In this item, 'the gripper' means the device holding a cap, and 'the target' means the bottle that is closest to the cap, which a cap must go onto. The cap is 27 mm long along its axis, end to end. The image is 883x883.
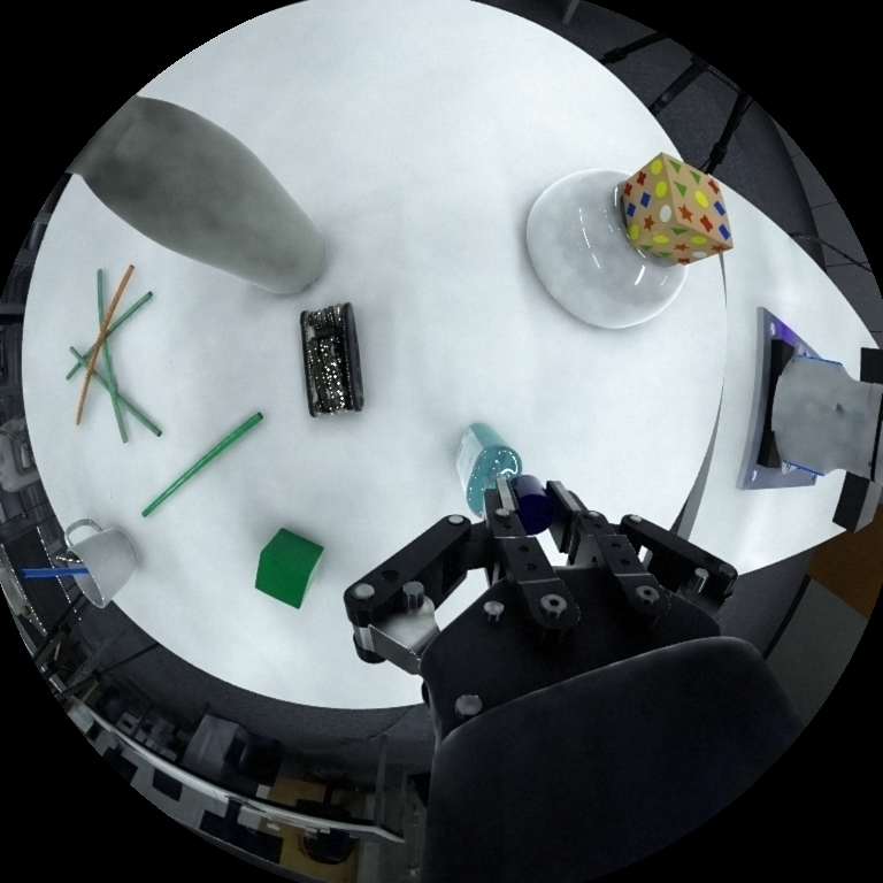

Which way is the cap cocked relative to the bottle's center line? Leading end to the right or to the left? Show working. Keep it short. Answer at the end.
Leading end at x=524, y=492
20 mm back along its center line: x=530, y=509
If it were straight, that would be at x=534, y=507
The difference has a component of 4.6 px to the left
At about 1.9 px/mm, that's 4.6 / 1.9 = 2.4 mm
Its tail end leans asin(2.4 / 20) = 7° that way, so its leading end points to the right
Final answer: right
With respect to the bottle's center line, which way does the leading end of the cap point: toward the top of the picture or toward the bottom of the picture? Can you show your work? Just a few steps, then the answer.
Leading end at x=524, y=492
20 mm back along its center line: x=530, y=509
If it were straight, that would be at x=534, y=507
The difference has a component of 1.9 px toward the bottom of the picture
At about 1.84 px/mm, that's 1.9 / 1.84 = 1.0 mm
Its tail end leans asin(1.0 / 20) = 3° that way, so its leading end points toward the top of the picture
Final answer: up
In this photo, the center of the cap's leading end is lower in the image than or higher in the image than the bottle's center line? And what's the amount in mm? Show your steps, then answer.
Leading end at x=524, y=492, bottle at x=495, y=486
Gap along the axis ≈ 20.3 mm
Pushed straight on, it lands at x=515, y=480
Its miss has a component of 5.1 px toward the top of the picture
Scale that way ≈ 1.54 px/mm
Offset = 5.1 / 1.54 = 3.3 mm
Final answer: 3.3 mm higher
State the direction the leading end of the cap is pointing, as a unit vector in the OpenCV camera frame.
[0.09, -0.27, 0.96]
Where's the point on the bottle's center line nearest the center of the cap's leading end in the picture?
x=502, y=499
